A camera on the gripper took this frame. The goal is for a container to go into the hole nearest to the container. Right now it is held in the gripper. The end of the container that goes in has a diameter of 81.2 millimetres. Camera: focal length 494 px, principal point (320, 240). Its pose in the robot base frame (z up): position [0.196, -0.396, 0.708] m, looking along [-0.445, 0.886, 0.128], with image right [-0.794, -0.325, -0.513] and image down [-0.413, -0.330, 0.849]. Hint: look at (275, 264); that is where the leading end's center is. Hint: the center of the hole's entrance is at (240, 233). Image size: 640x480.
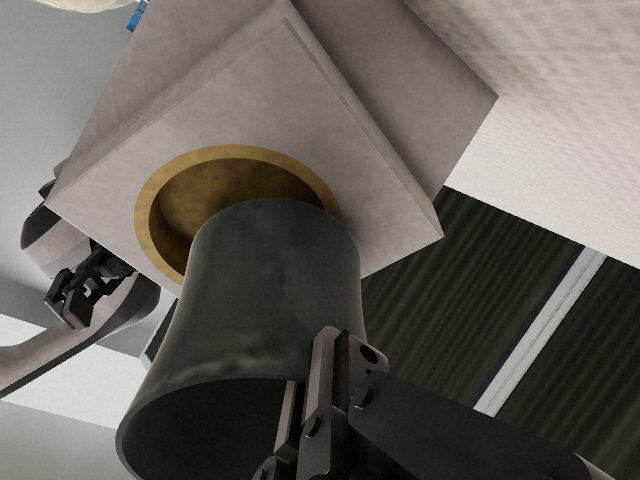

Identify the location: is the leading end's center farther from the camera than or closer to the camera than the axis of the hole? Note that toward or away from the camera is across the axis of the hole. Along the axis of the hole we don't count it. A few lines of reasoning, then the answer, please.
Leading end at (275, 264), hole at (240, 233)
Gap along the axis ≈ 4.0 mm
Pushed straight in, it lands at (275, 258)
Its miss has a component of 24.1 px farther from the camera
Scale that way ≈ 1.54 px/mm
Offset = 24.1 / 1.54 = 15.6 mm
=> Farther
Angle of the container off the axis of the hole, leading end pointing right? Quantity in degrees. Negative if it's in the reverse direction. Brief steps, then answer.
Leading end at (275, 264)
50 mm back along its center line: (270, 348)
If it were straight, that would be at (275, 351)
The difference has a component of 5.1 px left
At about 2.47 px/mm, that's 5.1 / 2.47 = 2.1 mm
Its back end leans asin(2.1 / 50) = 2° that way, so its leading end points right
=> 2
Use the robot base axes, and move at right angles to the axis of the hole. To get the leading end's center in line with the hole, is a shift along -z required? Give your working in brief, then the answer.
Move right ≈ -17.1 mm, along [-0.86, -0.23, -0.46]
Move farther from the camera ≈ -15.7 mm, along [-0.51, 0.38, 0.77]
z: -17.1 × -0.46 + -15.7 × 0.77 = -4.2 mm
=> Yes
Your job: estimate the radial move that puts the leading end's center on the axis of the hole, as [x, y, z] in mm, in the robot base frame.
[22.7, -2.1, -4.2]
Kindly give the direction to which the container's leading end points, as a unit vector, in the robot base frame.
[-0.06, 0.90, -0.43]
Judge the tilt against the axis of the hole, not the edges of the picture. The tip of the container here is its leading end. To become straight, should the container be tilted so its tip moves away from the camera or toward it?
It should be tilted so its tip moves toward the camera.
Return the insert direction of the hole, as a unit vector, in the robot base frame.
[0.00, 0.90, -0.44]
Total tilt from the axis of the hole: 3°
